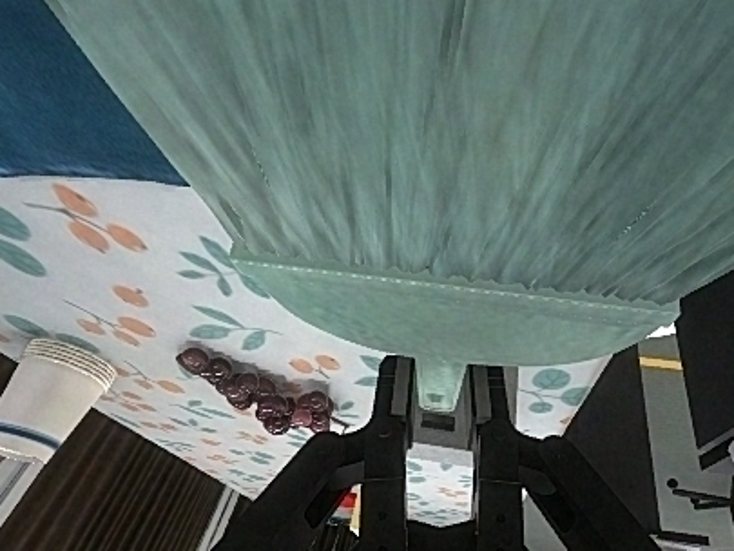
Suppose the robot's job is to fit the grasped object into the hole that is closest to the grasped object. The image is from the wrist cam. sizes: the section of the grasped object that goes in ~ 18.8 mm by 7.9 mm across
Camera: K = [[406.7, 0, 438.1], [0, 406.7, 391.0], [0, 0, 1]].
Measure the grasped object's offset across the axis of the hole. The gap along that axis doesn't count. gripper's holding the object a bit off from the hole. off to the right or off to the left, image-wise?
to the left
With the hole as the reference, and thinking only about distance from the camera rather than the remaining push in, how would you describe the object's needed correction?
Further from the camera
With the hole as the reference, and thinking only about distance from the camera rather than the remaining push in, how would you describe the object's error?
Closer to the camera than the target
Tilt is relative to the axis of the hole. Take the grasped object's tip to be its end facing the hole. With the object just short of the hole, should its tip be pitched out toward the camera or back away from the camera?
Out toward the camera
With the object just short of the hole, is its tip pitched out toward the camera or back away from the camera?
Back away from the camera
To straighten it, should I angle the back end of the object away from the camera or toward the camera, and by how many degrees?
Away from the camera, 11 degrees
